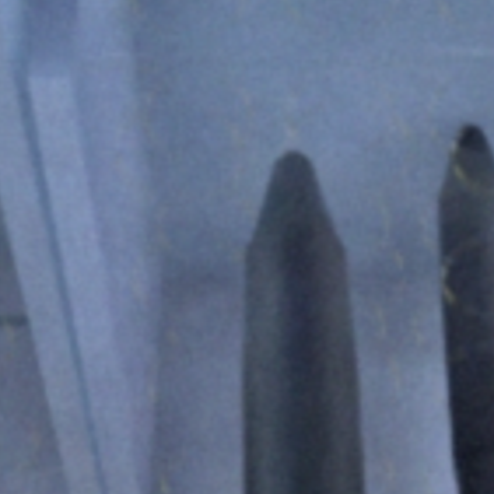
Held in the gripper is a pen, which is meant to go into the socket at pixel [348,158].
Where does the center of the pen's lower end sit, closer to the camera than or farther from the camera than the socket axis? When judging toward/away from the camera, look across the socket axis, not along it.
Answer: closer
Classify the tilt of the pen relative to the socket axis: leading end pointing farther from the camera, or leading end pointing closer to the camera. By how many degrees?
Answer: 5 degrees closer
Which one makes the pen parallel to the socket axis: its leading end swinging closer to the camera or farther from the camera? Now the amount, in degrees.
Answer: 5 degrees farther
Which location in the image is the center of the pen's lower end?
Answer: [292, 159]
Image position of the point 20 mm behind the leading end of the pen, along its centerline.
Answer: [298, 315]
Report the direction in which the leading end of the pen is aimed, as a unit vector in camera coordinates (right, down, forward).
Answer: [-0.04, -0.87, 0.49]
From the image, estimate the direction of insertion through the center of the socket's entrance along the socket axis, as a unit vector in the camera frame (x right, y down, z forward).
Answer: [-0.03, -0.82, 0.57]
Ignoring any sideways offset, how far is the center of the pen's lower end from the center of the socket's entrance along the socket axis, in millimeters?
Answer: 3 mm
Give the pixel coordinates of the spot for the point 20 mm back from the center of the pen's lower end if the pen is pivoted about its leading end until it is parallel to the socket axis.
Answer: [294, 301]
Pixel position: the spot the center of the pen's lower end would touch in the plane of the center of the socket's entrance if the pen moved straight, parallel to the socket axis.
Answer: [292, 137]
